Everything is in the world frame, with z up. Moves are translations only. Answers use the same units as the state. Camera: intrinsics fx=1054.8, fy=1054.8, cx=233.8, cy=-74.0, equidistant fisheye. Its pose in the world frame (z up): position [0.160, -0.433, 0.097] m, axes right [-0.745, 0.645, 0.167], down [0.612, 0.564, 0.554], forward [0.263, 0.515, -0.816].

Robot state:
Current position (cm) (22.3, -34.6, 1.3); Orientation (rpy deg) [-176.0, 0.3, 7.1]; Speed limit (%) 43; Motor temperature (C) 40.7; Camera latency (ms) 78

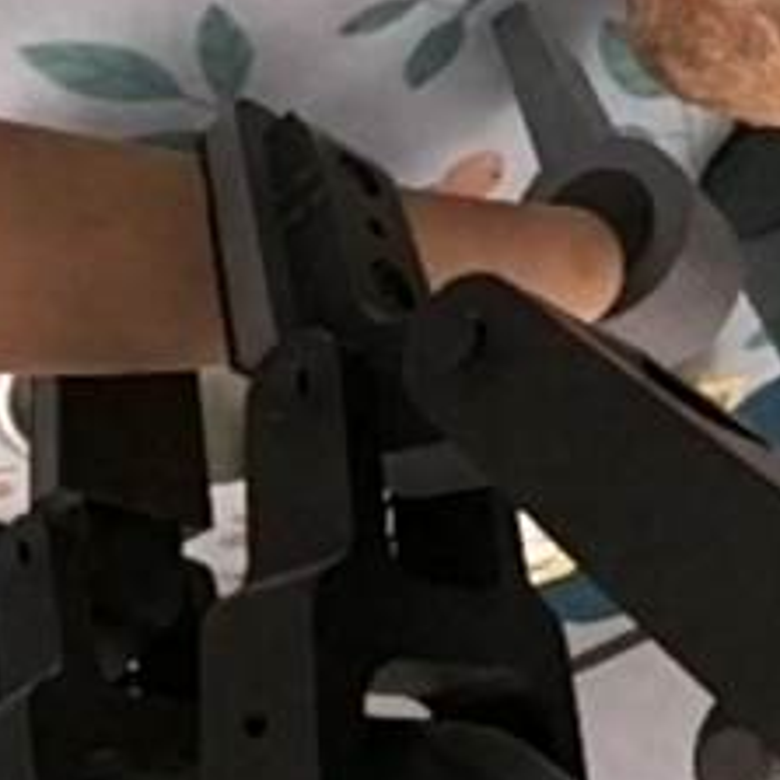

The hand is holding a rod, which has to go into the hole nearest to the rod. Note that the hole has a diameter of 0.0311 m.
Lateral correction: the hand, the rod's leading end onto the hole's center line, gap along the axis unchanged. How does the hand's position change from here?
(-0.8, 0.0, -1.2)
